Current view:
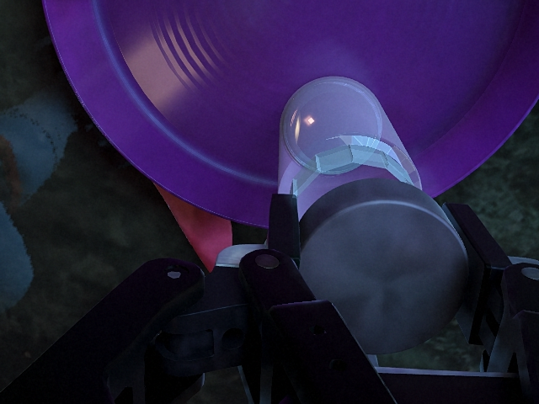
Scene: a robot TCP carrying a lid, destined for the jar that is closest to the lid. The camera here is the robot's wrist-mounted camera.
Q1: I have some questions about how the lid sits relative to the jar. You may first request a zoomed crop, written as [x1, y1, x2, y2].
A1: [210, 124, 490, 404]
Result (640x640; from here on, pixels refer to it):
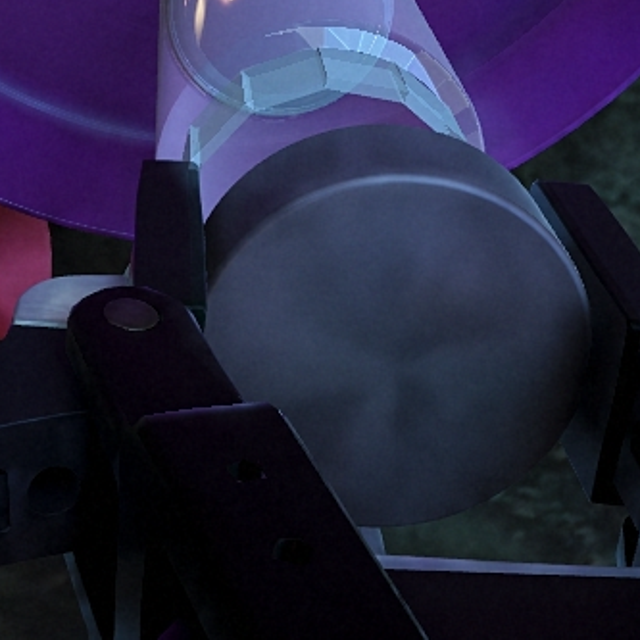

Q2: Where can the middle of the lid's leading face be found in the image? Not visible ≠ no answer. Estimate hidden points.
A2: x=369, y=297

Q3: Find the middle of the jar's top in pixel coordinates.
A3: x=330, y=224

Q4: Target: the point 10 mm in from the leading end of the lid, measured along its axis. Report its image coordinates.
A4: x=382, y=340

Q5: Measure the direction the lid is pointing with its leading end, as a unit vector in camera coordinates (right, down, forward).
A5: [0.01, -0.38, 0.92]

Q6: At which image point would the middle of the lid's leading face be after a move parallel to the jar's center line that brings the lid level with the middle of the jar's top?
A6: x=360, y=263

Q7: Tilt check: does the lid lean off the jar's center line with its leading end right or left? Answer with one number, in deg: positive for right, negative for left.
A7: -1.1

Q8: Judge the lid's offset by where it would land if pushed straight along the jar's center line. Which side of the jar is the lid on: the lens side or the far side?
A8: the far side

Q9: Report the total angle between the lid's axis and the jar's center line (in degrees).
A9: 1.5

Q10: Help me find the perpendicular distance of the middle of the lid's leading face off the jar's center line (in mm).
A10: 6.5
